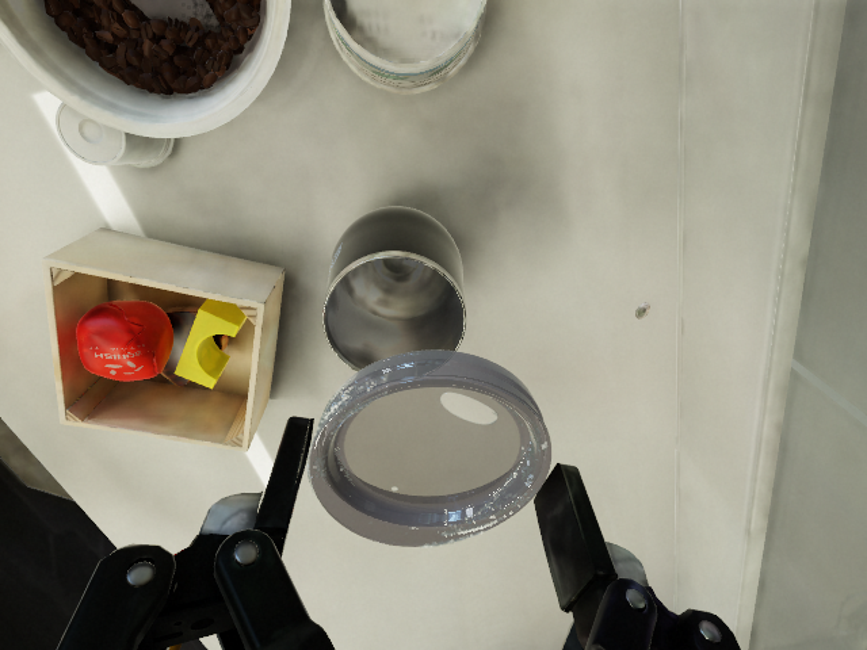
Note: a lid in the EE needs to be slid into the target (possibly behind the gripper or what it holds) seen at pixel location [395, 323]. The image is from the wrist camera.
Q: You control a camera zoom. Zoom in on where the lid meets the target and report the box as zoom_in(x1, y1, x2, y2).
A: zoom_in(140, 100, 590, 550)
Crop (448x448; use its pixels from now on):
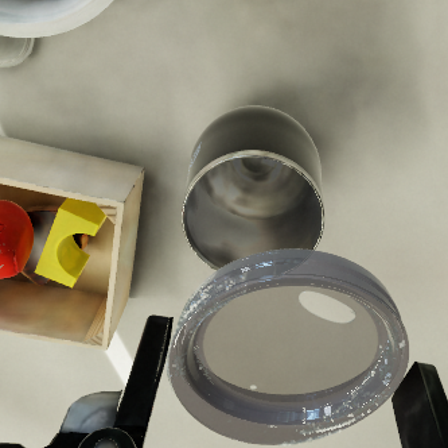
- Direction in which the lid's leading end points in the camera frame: [-0.04, -0.57, 0.82]
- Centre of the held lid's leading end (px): (288, 331)
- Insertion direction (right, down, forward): [-0.05, -0.48, 0.88]
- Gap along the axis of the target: 106 mm
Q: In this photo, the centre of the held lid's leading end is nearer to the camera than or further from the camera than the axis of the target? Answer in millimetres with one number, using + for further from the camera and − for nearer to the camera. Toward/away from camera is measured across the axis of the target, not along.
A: -15
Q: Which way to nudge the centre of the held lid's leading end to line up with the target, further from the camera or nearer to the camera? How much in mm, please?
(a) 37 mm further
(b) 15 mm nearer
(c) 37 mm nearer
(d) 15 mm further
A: d
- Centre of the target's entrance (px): (253, 222)
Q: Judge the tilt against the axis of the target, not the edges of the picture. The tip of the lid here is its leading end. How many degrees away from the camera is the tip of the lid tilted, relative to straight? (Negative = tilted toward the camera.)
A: -6°
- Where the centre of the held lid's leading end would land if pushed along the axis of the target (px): (280, 198)
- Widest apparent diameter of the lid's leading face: 215 px
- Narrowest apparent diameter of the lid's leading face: 149 px
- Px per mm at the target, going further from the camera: 1.6
